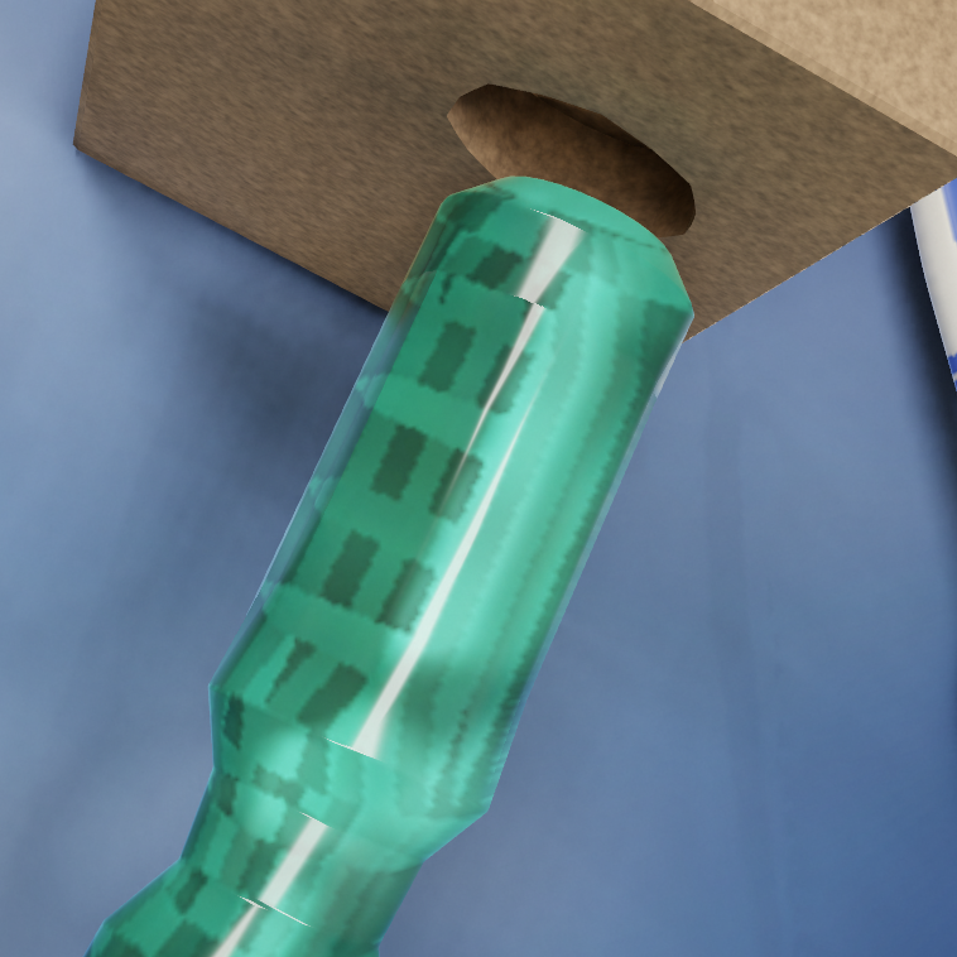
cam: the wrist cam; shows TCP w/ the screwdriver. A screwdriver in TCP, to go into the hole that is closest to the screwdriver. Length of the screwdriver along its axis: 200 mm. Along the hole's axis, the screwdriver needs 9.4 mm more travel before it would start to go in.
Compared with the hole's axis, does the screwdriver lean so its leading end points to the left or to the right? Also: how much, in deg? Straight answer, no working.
0°

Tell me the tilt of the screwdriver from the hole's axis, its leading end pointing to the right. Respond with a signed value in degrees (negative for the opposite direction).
0
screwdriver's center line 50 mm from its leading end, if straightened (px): (363, 741)
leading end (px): (584, 222)
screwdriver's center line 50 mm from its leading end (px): (357, 743)

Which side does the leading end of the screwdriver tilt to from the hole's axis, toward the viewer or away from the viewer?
toward

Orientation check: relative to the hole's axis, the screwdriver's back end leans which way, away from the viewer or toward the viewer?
away

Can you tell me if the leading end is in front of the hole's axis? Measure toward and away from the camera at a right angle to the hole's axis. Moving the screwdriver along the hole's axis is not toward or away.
yes
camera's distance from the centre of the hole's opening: 15.0 cm
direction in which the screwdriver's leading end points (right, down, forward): [0.40, -0.90, 0.15]
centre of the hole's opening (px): (575, 166)
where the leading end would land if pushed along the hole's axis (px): (621, 136)
